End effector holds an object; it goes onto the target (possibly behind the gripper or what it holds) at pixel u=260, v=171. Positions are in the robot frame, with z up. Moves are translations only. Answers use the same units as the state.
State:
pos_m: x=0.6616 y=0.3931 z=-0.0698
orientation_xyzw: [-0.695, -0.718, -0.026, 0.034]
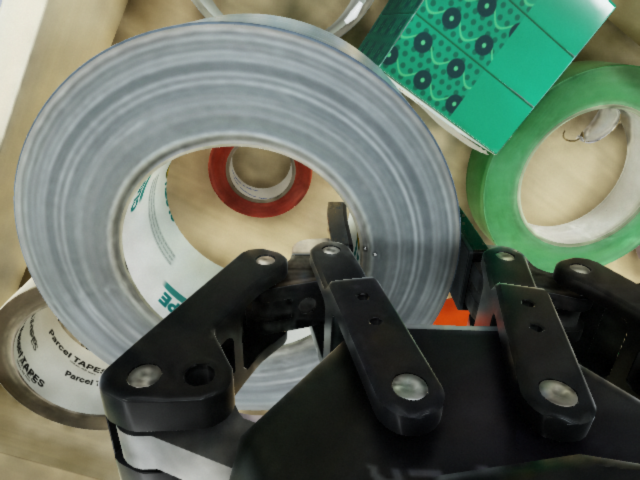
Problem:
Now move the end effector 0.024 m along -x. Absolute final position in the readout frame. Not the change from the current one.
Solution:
x=0.6376 y=0.3931 z=-0.0698
